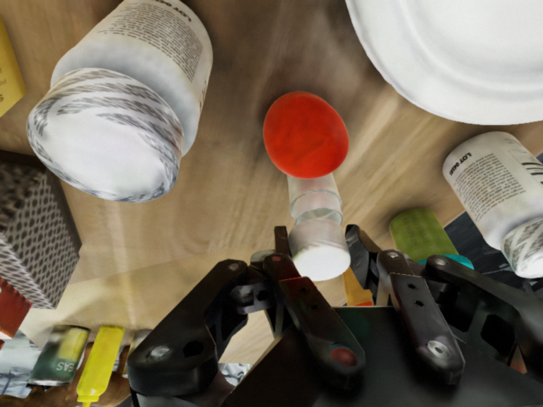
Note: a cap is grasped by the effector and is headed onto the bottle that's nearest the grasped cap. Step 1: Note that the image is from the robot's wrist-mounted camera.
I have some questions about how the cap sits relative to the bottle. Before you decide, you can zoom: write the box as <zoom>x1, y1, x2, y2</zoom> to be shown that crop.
<zoom>270, 170, 390, 290</zoom>
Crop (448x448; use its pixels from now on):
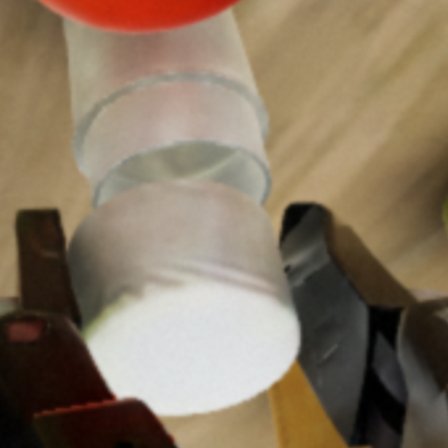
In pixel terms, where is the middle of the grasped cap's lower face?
(169, 251)
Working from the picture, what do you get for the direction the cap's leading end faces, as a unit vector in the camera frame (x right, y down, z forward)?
[-0.04, -0.68, 0.73]
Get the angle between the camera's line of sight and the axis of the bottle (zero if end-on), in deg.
54 deg
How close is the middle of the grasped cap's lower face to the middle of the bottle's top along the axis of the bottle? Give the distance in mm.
9.7 mm
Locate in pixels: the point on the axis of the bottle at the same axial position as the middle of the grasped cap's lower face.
(190, 247)
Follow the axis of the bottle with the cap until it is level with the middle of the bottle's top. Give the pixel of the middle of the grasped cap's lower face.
(161, 202)
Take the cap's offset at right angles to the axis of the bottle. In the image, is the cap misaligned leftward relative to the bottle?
Yes
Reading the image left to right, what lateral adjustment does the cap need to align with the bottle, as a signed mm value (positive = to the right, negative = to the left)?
+3.3 mm
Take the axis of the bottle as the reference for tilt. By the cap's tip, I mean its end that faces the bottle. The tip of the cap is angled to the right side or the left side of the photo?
It is angled to the left side.
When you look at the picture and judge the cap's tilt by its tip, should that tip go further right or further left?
The tip should go further right.
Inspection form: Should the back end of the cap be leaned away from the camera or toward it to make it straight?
The back end should be leaned 6° away from the camera.
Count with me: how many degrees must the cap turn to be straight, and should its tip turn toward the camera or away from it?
6 degrees, toward the camera.
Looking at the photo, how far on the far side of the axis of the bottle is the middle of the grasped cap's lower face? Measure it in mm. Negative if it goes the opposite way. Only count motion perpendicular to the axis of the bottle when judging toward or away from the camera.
0.2
